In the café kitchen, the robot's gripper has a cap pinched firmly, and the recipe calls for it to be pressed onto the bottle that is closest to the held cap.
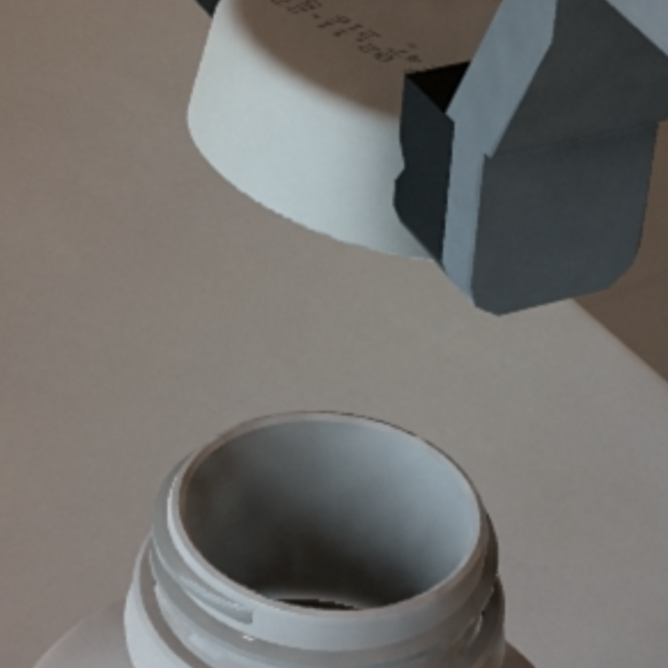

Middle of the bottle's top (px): (329, 509)
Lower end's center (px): (381, 163)
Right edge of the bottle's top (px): (490, 528)
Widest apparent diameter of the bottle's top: 324 px
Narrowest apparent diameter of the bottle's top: 209 px
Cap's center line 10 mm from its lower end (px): (408, 71)
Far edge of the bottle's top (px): (342, 408)
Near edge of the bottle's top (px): (316, 617)
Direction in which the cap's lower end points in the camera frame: [-0.26, 0.83, 0.49]
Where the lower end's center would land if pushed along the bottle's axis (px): (342, 486)
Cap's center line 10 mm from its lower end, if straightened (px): (392, 76)
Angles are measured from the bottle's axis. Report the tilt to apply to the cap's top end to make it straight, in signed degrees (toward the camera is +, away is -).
+10°
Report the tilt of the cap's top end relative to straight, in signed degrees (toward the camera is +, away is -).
-10°
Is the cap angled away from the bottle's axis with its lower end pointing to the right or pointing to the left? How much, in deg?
8° left
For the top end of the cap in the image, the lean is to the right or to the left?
right
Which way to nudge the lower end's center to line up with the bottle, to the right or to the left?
Left
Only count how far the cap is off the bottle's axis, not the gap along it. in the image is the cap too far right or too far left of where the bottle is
too far right
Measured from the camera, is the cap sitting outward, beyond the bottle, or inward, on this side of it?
Outward
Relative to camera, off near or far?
Far
